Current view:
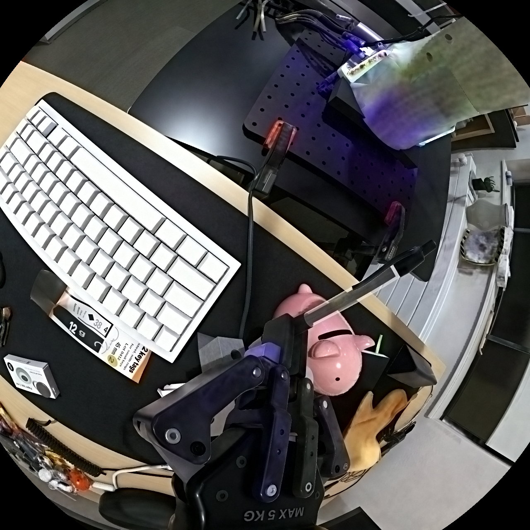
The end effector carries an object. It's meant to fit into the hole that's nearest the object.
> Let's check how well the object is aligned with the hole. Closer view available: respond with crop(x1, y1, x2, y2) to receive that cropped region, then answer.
crop(210, 310, 310, 410)
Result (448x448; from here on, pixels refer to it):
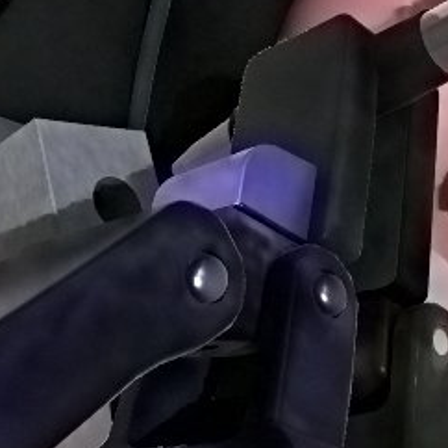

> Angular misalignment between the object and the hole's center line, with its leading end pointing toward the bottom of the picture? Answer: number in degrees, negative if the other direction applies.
-5

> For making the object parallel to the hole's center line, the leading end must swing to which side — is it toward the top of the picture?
no

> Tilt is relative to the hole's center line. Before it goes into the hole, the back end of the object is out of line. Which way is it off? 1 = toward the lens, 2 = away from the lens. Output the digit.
1

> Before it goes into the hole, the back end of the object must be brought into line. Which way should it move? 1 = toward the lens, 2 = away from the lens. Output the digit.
2

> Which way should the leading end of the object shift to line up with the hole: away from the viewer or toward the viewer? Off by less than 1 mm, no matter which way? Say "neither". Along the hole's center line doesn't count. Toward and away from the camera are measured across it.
toward

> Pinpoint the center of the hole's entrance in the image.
(117,204)

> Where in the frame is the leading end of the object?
(179,171)

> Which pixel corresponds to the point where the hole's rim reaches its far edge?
(136,193)

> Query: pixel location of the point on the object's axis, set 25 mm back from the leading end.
(287,121)

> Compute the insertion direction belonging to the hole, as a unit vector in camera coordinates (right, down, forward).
[-0.68, 0.60, 0.42]

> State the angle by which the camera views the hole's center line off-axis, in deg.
45

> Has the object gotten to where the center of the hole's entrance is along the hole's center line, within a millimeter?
no

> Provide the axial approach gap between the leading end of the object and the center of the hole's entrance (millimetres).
15

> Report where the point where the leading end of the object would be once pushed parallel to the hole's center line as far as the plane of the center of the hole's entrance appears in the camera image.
(127,202)

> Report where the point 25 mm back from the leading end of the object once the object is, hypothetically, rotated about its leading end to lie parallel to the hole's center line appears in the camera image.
(282,108)
